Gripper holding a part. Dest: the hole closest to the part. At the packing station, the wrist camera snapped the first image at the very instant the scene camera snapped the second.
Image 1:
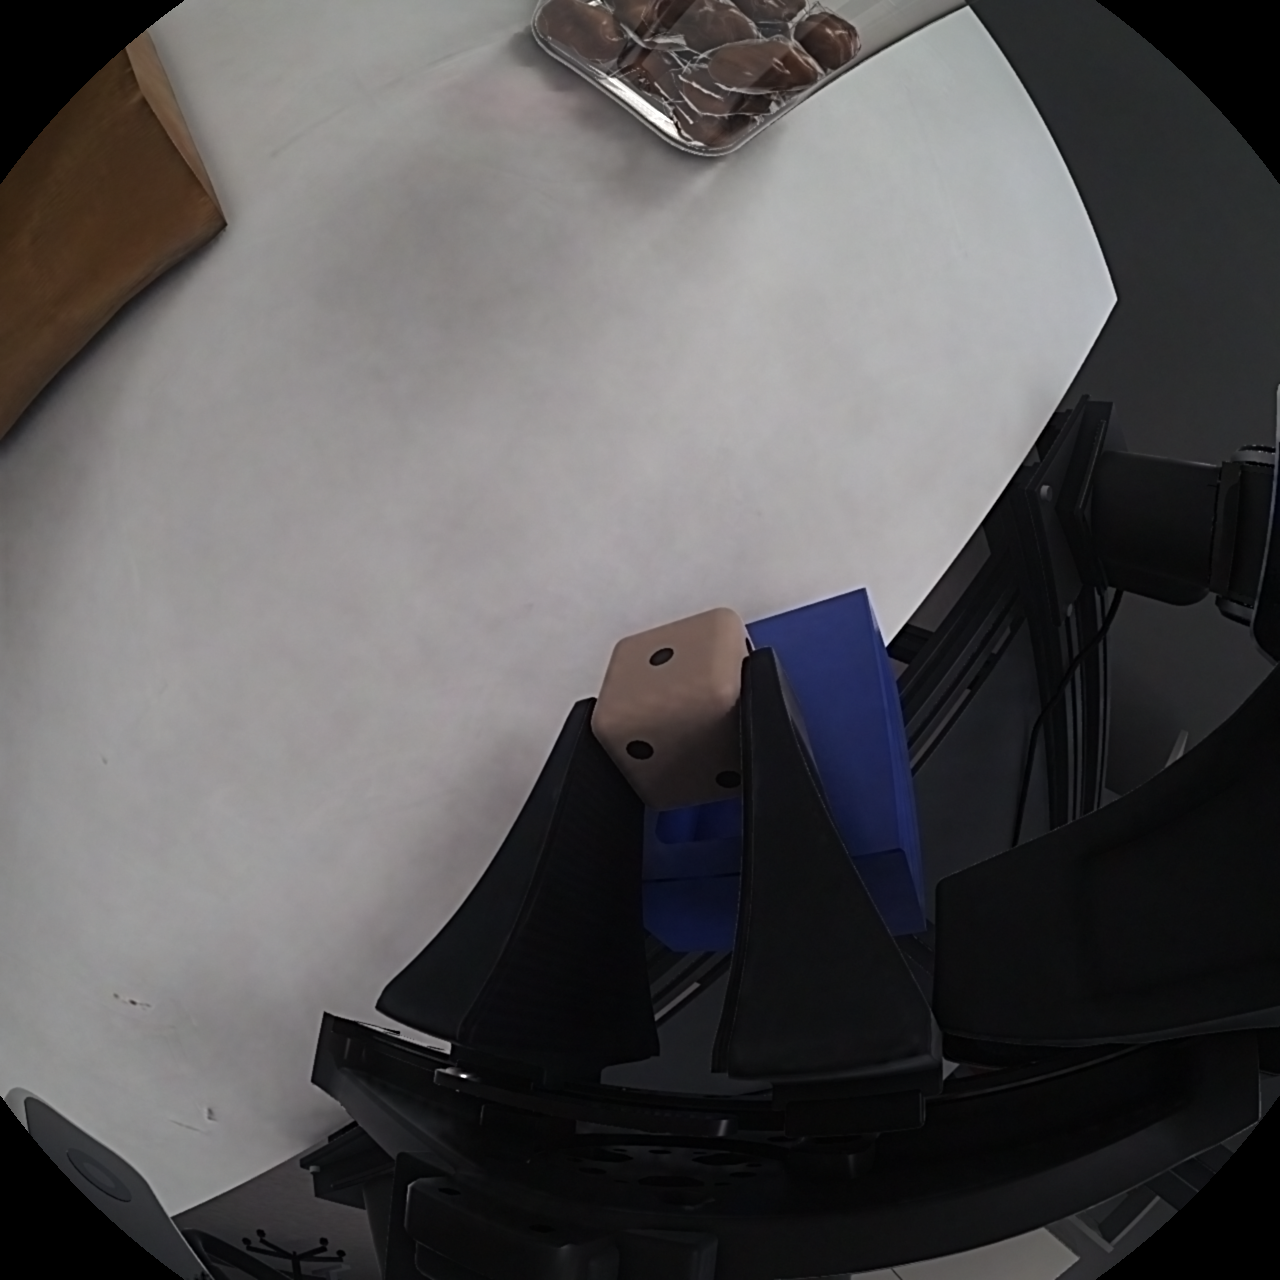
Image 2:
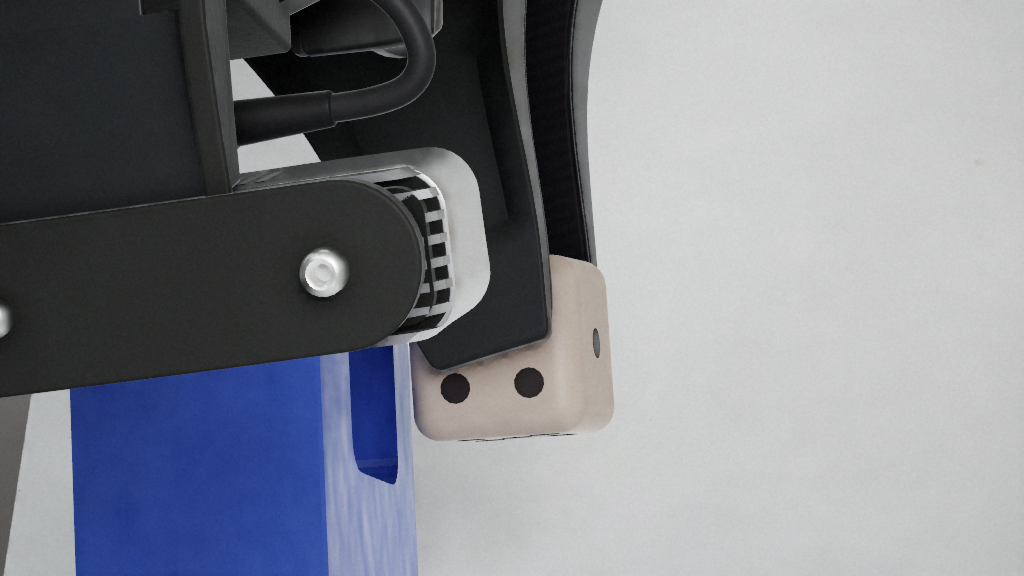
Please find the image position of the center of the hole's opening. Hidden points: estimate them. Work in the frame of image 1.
[729, 776]
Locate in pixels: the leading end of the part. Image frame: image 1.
[717, 757]
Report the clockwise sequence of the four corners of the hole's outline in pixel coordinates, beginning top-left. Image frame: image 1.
[678, 737], [800, 708], [796, 827], [650, 846]
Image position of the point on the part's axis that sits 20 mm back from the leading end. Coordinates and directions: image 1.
[682, 694]
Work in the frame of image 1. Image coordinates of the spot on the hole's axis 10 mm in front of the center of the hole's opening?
[712, 750]
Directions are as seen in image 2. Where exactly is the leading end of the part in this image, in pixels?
[426, 356]
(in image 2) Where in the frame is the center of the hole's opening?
[372, 377]
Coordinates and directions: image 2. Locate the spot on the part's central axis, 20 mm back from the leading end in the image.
[538, 347]
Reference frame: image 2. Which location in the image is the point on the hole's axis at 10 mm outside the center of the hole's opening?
[428, 373]
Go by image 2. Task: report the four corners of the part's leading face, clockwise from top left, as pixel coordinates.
[399, 273], [441, 280], [452, 436], [410, 435]
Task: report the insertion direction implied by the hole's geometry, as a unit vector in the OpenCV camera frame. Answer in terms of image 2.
[-0.98, 0.08, 0.18]
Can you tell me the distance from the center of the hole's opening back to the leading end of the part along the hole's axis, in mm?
10.0
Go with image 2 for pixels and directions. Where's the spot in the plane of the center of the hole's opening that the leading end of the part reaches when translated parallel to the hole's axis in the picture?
[369, 361]
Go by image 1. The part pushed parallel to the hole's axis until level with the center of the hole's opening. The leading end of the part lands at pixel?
[734, 784]
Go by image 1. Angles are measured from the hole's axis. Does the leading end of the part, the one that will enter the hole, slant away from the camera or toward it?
away
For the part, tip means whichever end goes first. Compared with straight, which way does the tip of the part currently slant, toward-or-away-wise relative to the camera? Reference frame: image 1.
Away from the camera
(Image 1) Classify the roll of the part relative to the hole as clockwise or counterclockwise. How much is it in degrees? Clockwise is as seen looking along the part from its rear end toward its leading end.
5.2 degrees counterclockwise
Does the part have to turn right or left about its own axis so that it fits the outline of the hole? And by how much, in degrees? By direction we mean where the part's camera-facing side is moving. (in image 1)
5.2 degrees left
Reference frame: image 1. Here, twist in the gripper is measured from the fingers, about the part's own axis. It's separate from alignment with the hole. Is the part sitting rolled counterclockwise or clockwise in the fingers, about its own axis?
counterclockwise
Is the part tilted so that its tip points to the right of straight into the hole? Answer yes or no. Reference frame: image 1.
no
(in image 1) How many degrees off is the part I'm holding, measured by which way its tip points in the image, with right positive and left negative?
-3.0°
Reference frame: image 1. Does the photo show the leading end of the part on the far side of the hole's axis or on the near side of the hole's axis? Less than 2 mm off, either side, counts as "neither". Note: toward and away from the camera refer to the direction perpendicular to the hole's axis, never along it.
near side
